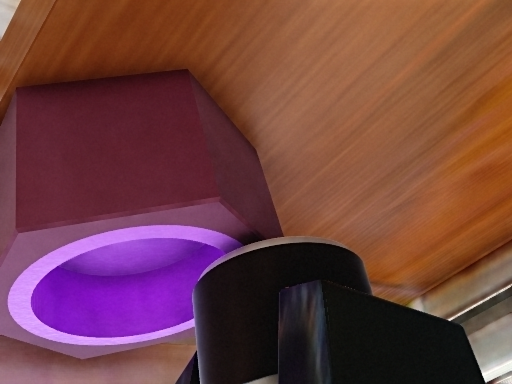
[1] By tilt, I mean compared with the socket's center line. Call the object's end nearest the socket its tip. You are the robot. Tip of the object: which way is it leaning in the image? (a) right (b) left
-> a
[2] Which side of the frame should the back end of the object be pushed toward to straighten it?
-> Right
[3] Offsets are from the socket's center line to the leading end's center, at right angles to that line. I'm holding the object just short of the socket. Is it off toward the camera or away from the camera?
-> It's off toward the camera.
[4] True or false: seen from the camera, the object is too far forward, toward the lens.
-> True
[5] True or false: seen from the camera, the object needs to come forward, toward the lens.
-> False
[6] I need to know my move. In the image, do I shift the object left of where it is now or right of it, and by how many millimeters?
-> Left of it, 26 mm
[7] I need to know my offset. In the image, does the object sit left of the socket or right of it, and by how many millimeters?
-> Right of it, 26 mm
